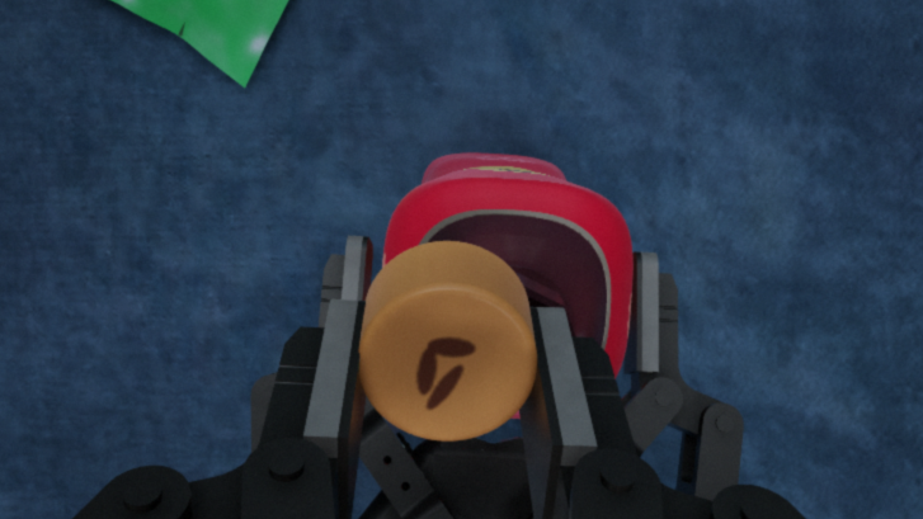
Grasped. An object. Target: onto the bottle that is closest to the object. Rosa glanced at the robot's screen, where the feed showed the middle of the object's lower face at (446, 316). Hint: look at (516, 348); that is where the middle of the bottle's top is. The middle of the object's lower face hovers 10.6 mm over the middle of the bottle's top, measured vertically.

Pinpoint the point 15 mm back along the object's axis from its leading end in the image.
(447, 358)
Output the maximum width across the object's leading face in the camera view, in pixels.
166 px
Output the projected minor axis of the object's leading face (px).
147 px
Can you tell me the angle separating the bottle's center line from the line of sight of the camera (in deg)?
14.5°
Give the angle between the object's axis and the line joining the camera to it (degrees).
28.1°
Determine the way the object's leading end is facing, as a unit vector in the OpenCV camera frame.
[0.01, -0.32, 0.95]
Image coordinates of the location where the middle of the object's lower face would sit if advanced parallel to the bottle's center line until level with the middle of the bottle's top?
(448, 304)
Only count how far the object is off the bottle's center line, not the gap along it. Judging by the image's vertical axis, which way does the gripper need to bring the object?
Down
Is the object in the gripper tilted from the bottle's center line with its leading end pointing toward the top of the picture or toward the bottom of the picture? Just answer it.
up
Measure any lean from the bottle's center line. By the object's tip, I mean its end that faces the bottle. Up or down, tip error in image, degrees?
Up 15.8°
